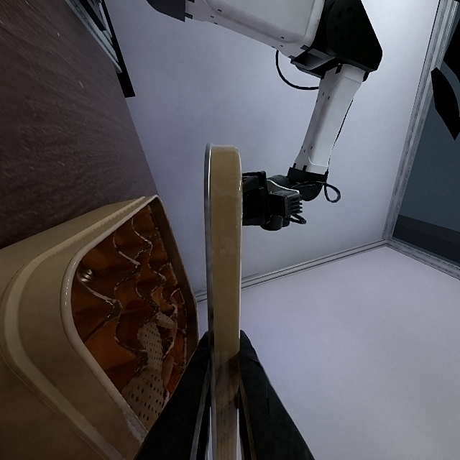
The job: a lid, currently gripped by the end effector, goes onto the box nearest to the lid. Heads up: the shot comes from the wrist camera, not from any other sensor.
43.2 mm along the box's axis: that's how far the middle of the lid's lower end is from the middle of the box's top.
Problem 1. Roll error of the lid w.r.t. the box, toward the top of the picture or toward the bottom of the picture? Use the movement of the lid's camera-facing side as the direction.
Up
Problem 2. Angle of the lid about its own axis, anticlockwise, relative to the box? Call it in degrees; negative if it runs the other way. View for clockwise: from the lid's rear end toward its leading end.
-7
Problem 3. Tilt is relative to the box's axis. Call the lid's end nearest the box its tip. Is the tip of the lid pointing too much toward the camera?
No
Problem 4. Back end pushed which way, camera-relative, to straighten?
Away from the camera.
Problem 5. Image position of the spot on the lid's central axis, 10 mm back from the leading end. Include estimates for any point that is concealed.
[227, 272]
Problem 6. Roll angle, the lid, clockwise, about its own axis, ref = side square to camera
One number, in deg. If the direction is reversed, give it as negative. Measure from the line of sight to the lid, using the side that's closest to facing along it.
-28
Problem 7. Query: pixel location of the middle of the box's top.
[175, 302]
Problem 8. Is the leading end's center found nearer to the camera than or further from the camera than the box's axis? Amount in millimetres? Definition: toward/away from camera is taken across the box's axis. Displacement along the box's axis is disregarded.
Can't tell exactly from this view: probably between 21.0 mm nearer and 6.0 mm nearer. A closer look or another angle would help.
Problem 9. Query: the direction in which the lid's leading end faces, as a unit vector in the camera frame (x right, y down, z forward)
[-1.00, 0.01, -0.04]
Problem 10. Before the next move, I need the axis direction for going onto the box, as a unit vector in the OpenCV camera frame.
[-0.96, 0.24, -0.14]
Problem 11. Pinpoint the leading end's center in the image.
[216, 272]
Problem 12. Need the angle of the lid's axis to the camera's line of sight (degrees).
88
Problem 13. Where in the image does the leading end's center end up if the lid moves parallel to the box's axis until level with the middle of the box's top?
[170, 286]
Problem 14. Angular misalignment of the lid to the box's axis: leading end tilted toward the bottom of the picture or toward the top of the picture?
Up
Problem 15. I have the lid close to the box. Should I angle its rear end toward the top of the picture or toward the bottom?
Top
